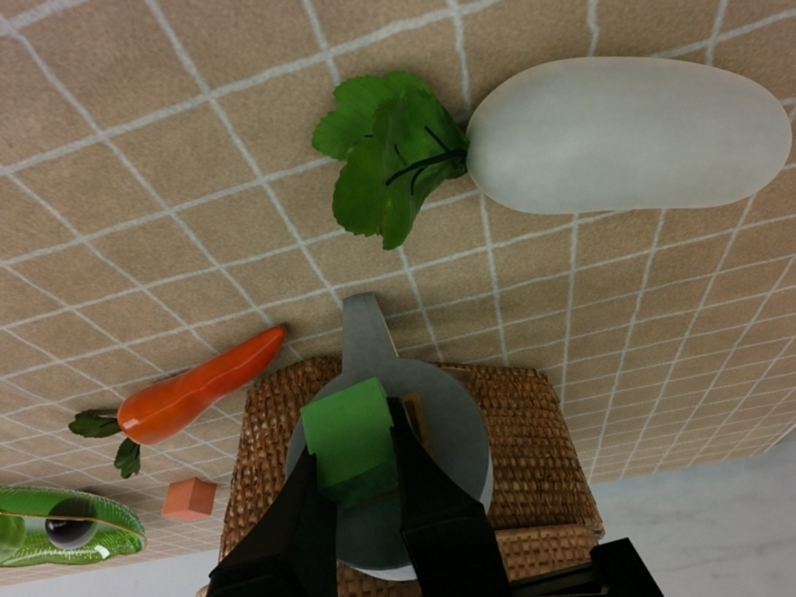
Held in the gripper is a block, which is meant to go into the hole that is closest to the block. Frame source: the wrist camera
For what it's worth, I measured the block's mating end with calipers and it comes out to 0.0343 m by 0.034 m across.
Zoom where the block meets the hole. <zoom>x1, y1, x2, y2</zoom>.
<zoom>220, 350, 460, 590</zoom>
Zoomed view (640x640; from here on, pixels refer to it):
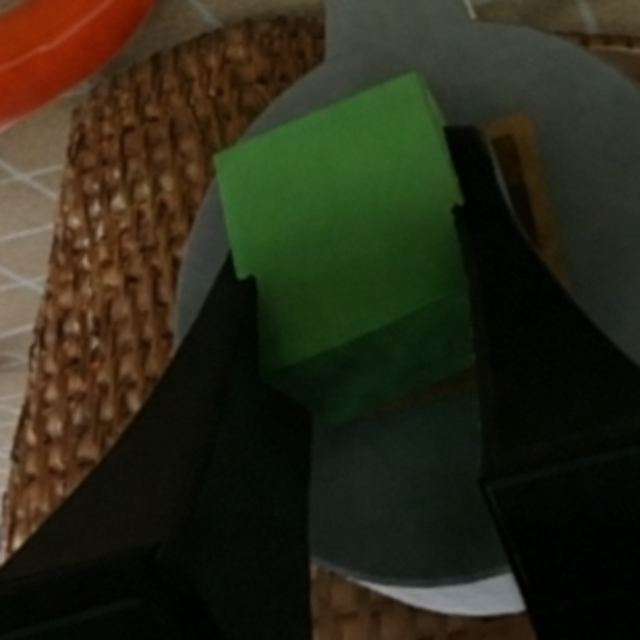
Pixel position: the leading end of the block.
(404, 282)
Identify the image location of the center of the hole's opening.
(433, 257)
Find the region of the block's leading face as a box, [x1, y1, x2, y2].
[289, 154, 533, 427]
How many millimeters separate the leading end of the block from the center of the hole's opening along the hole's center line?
1.0 mm
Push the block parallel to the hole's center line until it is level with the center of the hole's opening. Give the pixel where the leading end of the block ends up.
(406, 284)
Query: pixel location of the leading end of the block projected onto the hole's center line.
(432, 255)
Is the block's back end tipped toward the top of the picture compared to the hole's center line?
No
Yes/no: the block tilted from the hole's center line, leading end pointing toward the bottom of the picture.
No
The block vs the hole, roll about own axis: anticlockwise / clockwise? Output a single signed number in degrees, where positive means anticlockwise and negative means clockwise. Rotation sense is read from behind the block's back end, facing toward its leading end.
8
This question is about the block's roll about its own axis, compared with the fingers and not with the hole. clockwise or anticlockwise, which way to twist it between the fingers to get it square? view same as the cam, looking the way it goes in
clockwise
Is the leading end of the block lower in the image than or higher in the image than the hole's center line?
Lower
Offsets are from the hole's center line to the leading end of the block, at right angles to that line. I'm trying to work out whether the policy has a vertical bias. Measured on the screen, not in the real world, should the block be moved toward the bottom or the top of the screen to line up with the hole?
Top
